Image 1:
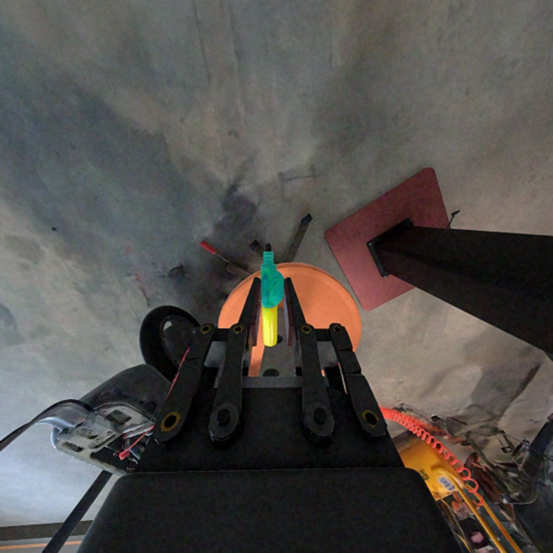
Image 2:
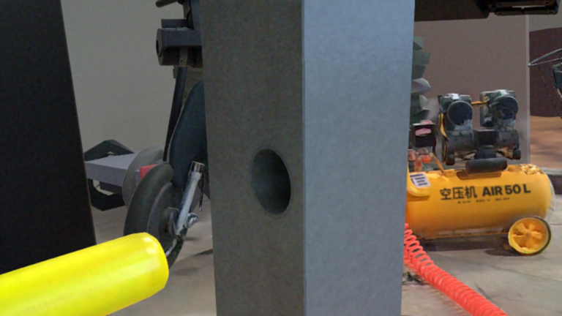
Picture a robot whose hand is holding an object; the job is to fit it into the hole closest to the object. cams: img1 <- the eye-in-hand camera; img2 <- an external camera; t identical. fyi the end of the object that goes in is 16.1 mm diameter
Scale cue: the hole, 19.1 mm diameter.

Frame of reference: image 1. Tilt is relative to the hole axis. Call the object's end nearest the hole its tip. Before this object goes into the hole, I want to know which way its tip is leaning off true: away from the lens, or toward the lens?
Toward the lens
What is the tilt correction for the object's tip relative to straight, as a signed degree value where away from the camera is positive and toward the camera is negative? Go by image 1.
+4.3°
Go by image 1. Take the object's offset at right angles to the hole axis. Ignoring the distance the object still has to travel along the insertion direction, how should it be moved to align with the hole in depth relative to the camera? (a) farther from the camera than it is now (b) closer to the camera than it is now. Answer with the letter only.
b
